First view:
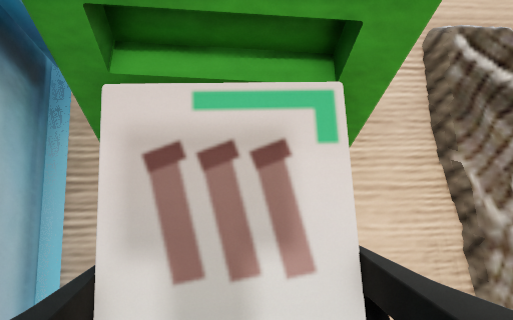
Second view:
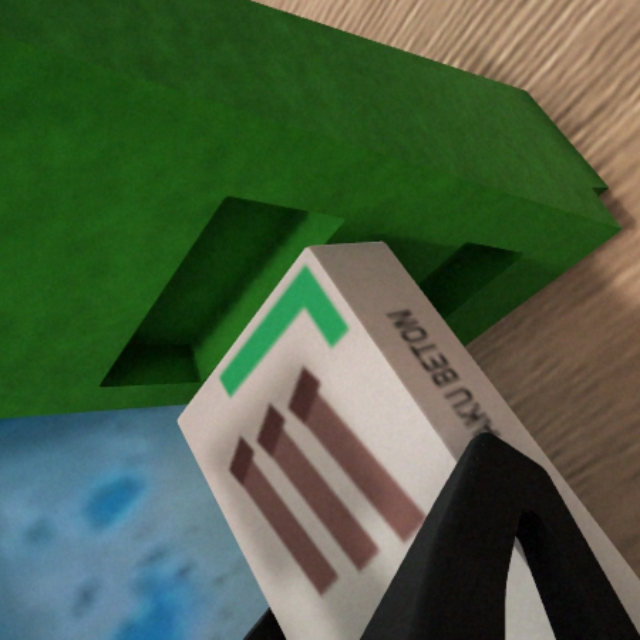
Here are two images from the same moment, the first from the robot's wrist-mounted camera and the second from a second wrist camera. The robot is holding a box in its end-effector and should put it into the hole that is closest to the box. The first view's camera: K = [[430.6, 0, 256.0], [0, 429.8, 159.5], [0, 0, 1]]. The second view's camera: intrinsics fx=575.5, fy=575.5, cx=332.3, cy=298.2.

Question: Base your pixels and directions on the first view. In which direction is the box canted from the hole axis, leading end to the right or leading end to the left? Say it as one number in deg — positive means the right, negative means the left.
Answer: -4
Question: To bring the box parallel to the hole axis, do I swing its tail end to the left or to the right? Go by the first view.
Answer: Left
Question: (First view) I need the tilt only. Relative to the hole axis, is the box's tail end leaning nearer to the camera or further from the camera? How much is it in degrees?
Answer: Further, 11°
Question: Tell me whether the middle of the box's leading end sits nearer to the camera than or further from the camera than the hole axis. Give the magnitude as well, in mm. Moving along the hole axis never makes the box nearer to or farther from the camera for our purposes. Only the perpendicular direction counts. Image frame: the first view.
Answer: Further, 14 mm
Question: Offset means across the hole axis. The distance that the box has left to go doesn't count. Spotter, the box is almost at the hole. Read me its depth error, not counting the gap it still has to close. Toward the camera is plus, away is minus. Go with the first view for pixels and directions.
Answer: -14 mm
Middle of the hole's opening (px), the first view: (225, 49)
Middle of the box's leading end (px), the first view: (224, 98)
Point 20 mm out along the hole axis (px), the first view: (222, 110)
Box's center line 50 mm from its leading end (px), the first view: (230, 266)
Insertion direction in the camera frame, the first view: [0.01, -0.91, 0.42]
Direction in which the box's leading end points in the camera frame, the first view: [-0.05, -0.97, 0.23]
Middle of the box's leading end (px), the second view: (272, 336)
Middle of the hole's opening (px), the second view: (211, 310)
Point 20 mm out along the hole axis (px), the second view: (234, 388)
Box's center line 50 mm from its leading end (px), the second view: (388, 526)
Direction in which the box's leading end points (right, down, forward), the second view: [-0.52, -0.77, 0.36]
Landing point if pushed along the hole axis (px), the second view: (263, 311)
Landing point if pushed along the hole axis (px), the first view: (225, 79)
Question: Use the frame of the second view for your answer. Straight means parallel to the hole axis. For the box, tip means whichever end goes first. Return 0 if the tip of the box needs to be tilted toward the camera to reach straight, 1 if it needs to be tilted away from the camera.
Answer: 1
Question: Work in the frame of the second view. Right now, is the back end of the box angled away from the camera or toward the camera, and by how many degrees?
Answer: Away from the camera, 4 degrees
